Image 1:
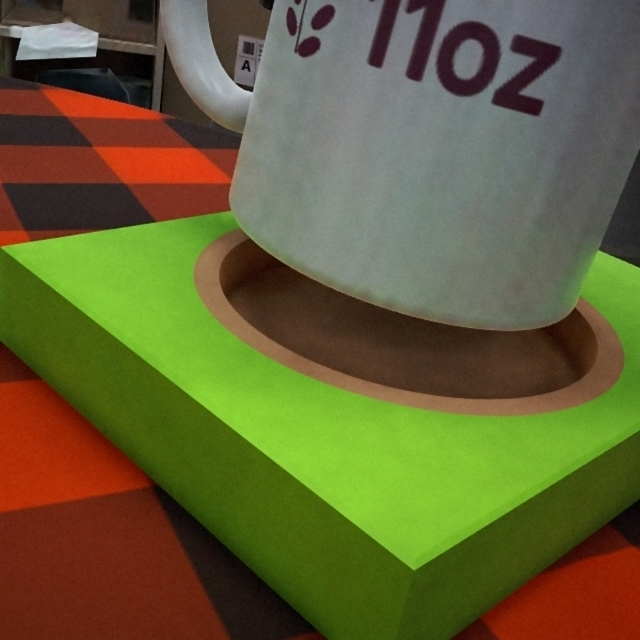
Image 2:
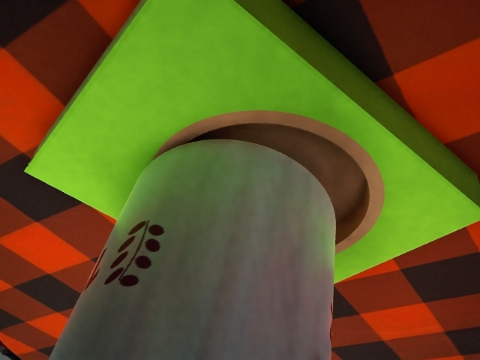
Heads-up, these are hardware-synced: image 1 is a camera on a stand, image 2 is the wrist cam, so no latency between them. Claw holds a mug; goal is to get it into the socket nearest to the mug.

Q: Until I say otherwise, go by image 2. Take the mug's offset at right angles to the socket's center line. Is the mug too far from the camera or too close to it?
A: Too far from the camera, by 4.3 mm.
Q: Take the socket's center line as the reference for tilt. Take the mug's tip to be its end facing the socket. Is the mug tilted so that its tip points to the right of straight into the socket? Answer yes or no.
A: yes
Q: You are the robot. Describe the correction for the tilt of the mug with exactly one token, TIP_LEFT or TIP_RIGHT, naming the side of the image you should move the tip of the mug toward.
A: TIP_LEFT
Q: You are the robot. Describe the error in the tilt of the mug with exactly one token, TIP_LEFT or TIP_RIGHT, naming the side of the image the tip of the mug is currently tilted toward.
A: TIP_RIGHT
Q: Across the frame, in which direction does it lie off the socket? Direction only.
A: left
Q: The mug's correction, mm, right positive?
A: 11.2 mm
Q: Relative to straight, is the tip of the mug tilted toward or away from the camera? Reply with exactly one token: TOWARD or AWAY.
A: AWAY
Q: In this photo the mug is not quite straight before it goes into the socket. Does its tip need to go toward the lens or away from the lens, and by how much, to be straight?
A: Toward the lens, 5°
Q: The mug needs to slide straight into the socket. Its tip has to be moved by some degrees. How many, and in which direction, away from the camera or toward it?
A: 5 degrees, toward the camera.
